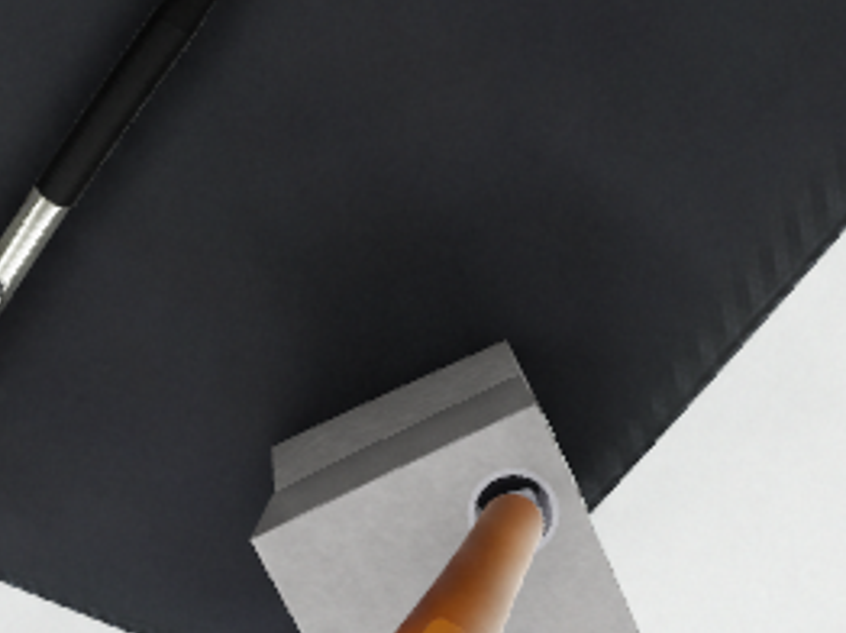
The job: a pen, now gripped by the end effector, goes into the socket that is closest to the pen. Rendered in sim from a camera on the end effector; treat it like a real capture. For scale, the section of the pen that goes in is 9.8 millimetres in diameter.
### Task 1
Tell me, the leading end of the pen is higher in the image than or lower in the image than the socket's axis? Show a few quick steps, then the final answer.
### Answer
Leading end at (527, 496), socket at (513, 513)
Gap along the axis ≈ 2.1 mm
Pushed straight in, it lands at (526, 493)
Its miss has a component of 20.7 px up in the image
Scale that way ≈ 5.69 px/mm
Offset = 20.7 / 5.69 = 3.6 mm
=> Higher

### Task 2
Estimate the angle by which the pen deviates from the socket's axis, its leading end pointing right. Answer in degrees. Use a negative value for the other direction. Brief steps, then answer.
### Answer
Leading end at (527, 496)
50 mm back along its center line: (477, 586)
If it were straight, that would be at (557, 583)
The difference has a component of 79.0 px left
At about 7.62 px/mm, that's 79.0 / 7.62 = 10.4 mm
Its tail end leans asin(10.4 / 50) = 12° that way, so its leading end points right
=> +12

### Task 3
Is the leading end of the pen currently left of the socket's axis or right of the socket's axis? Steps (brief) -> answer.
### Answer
Leading end at (527, 496), socket at (513, 513)
Gap along the axis ≈ 2.1 mm
Pushed straight in, it lands at (526, 493)
Its miss has a component of 12.1 px right
Scale that way ≈ 5.82 px/mm
Offset = 12.1 / 5.82 = 2.1 mm
=> Right

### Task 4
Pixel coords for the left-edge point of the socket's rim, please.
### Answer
(474, 512)

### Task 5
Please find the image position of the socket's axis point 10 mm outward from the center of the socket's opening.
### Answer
(517, 528)

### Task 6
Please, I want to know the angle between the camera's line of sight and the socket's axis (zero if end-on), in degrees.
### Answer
14°

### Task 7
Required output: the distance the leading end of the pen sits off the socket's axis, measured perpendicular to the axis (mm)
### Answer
4.2 mm
